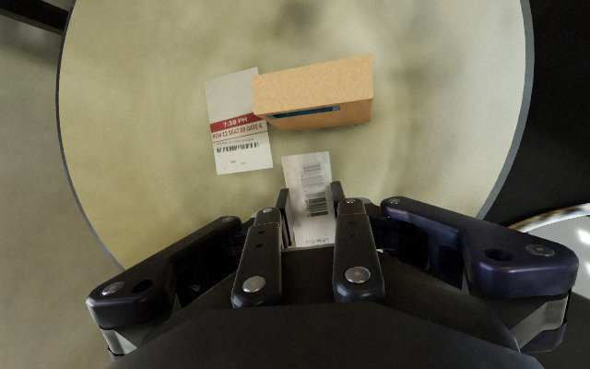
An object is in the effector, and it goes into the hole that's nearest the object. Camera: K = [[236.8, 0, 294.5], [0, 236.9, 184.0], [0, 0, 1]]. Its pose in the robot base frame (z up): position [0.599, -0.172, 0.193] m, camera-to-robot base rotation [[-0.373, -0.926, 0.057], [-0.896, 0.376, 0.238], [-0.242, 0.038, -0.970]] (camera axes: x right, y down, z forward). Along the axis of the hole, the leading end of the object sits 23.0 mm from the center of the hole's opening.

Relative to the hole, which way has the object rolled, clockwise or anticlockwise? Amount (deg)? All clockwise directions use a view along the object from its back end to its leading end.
Clockwise, 10°
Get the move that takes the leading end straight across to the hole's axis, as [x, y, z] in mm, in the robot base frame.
[-0.6, -1.7, 9.6]
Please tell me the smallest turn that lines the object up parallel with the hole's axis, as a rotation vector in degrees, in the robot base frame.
[2, 6, -3]
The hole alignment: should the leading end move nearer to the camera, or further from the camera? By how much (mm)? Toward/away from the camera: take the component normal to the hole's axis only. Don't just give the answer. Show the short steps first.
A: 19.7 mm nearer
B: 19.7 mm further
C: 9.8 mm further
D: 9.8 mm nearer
Leading end at x=304, y=153, hole at x=302, y=112
Gap along the axis ≈ 23.0 mm
Pushed straight in, it lands at x=302, y=117
Its miss has a component of 4.2 px further from the camera
Scale that way ≈ 0.43 px/mm
Offset = 4.2 / 0.43 = 9.8 mm
Final answer: D
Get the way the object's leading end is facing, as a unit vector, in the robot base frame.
[0.95, -0.29, 0.11]
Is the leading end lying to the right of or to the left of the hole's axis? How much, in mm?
Right, 0.1 mm
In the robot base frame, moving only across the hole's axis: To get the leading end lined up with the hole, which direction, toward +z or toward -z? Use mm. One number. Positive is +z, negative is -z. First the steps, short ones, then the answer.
Move to the right ≈ -0.1 mm, along [-0.33, -0.92, -0.20]
Move further from the camera ≈ -9.8 mm, along [0.07, 0.19, -0.98]
z: -0.1 × -0.2 + -9.8 × -0.98 = 9.6 mm
Final answer: 9.6
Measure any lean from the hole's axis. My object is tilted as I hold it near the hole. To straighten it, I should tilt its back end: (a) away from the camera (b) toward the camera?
b
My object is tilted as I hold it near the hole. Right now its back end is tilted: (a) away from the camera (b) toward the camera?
a
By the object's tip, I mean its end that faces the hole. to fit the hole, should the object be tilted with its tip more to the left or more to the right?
right
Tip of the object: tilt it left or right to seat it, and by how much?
Right by 4°
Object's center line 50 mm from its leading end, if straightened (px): x=308, y=231
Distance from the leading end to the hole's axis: 9.8 mm
